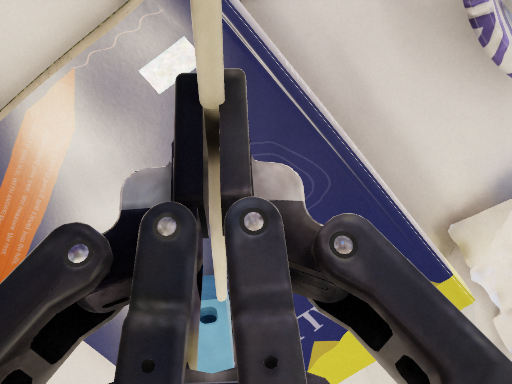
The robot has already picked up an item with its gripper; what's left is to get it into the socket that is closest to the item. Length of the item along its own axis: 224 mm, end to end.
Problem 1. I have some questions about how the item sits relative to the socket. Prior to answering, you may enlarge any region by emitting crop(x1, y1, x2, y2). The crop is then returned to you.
crop(190, 250, 290, 350)
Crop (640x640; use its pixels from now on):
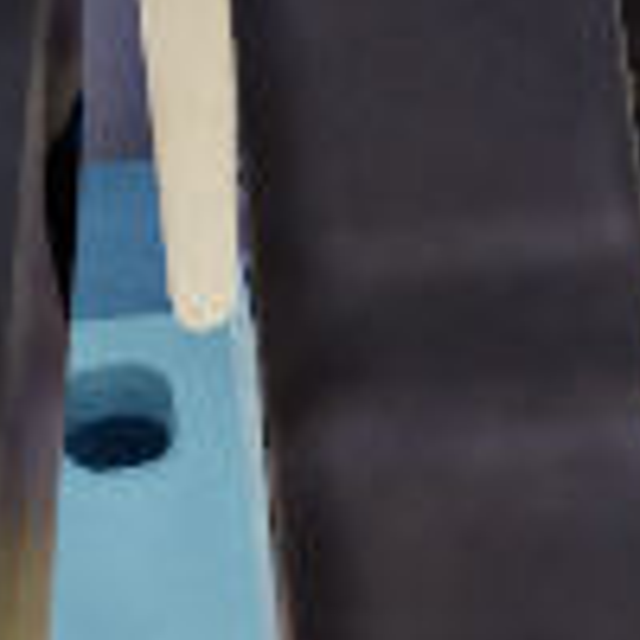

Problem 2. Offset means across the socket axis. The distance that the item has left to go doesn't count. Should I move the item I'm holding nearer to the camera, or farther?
I should move it nearer.
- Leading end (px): [203, 309]
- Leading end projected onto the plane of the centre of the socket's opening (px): [202, 381]
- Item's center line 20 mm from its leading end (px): [197, 205]

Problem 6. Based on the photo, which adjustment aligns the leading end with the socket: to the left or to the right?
Left

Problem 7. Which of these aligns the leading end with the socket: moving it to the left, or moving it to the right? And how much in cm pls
0.63 cm left
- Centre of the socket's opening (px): [116, 416]
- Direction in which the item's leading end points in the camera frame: [-0.03, 0.49, 0.87]
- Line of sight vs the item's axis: 19.3°
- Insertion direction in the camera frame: [-0.05, 0.46, 0.88]
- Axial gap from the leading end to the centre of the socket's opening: 1.67 cm

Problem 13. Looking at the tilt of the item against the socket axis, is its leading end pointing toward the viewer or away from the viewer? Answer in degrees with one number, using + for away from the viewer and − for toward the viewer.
-1.5
